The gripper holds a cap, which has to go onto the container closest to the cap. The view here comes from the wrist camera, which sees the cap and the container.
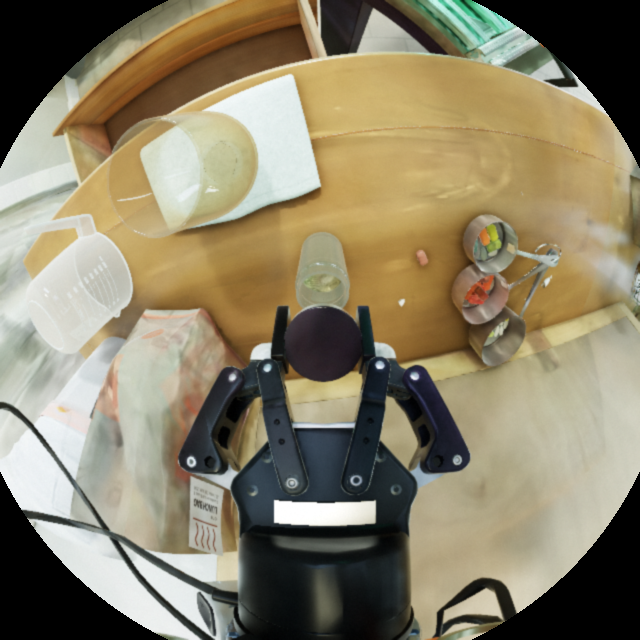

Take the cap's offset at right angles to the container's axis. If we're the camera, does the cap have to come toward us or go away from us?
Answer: toward us
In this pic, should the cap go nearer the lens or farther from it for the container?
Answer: Nearer
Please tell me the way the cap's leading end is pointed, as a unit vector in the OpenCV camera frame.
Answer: [0.02, -0.19, 0.98]
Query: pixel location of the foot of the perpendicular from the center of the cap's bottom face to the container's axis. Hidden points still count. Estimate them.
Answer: [323, 333]
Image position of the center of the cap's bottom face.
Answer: [323, 340]
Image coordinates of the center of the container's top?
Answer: [322, 294]
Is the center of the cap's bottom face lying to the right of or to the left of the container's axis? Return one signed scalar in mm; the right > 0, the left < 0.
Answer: 0
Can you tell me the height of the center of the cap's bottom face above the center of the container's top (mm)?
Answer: 43 mm
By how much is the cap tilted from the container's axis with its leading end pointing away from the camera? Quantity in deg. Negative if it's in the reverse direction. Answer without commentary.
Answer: 27
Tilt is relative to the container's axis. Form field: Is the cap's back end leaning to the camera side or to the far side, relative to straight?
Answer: The back end leans 27° to the camera side.
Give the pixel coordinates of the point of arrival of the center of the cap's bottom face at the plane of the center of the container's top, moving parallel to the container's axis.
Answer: [322, 300]
